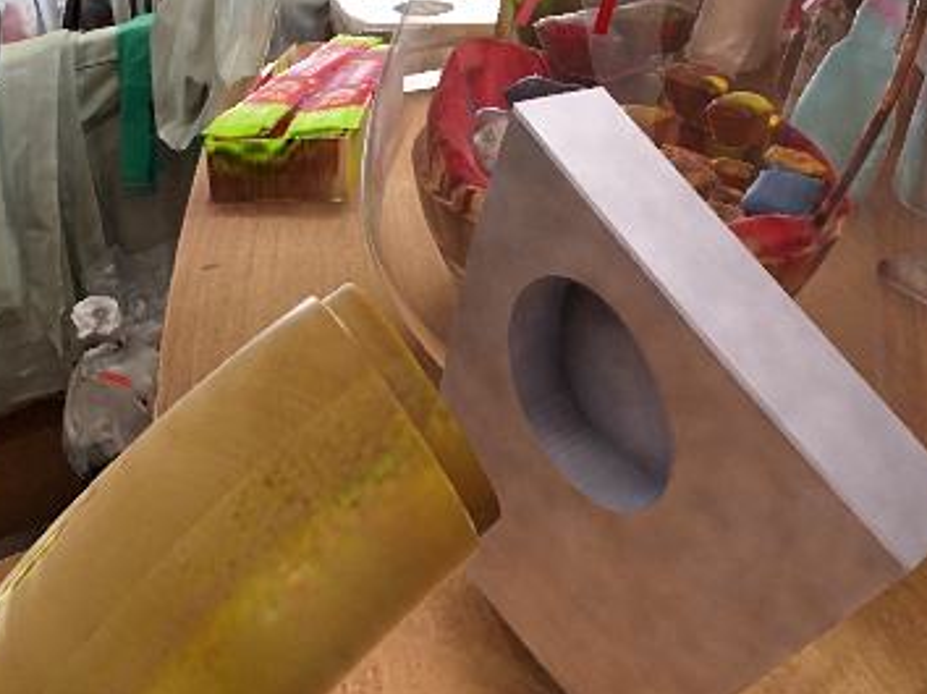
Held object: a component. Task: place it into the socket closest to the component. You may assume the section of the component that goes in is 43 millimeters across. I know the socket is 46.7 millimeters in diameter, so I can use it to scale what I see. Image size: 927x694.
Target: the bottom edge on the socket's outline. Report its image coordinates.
(637, 513)
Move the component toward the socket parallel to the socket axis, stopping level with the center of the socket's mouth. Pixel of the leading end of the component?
(596, 317)
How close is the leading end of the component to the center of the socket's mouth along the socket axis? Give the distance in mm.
35.1 mm
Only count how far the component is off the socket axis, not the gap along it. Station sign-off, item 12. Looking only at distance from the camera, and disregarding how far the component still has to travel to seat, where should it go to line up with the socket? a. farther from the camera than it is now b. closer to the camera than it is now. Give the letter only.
a
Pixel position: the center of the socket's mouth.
(581, 399)
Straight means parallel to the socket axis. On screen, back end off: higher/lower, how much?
Lower, 9°
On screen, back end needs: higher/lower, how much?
Higher, 9°
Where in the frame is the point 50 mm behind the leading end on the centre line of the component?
(160, 641)
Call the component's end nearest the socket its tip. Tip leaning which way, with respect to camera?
Toward the camera.
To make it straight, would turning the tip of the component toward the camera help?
No
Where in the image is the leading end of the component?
(416, 406)
